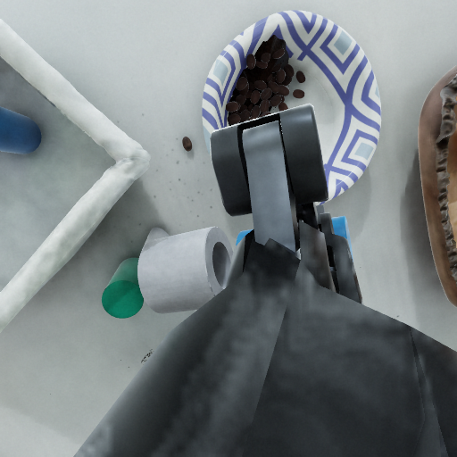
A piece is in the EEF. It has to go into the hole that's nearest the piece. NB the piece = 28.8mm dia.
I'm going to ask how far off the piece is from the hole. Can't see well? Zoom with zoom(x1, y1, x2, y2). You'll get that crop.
zoom(120, 70, 370, 320)
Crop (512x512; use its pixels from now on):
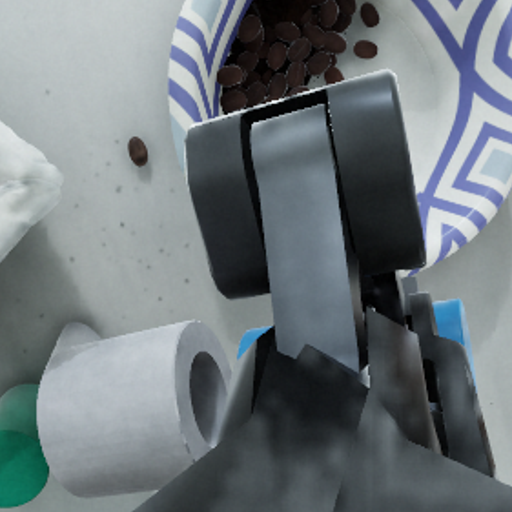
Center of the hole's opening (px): (210, 399)
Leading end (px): (256, 376)
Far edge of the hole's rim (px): (227, 395)
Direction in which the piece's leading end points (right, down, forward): [-0.90, 0.14, 0.42]
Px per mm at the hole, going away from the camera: 1.1
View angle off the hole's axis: 68°
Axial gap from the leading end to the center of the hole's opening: 20.6 mm
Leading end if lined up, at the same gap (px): (269, 389)
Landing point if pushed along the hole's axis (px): (194, 387)
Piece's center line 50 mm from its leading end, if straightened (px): (427, 345)
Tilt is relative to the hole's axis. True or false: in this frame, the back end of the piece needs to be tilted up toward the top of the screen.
True
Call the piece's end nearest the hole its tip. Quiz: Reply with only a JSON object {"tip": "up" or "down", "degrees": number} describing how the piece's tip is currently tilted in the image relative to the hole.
{"tip": "up", "degrees": 4}
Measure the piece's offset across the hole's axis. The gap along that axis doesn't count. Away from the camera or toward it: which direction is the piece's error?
Toward the camera.
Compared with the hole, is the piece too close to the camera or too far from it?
Too close
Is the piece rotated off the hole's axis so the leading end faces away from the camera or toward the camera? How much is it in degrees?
Away, 5°
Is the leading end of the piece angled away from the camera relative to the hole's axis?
Yes
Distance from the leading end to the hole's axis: 12.5 mm
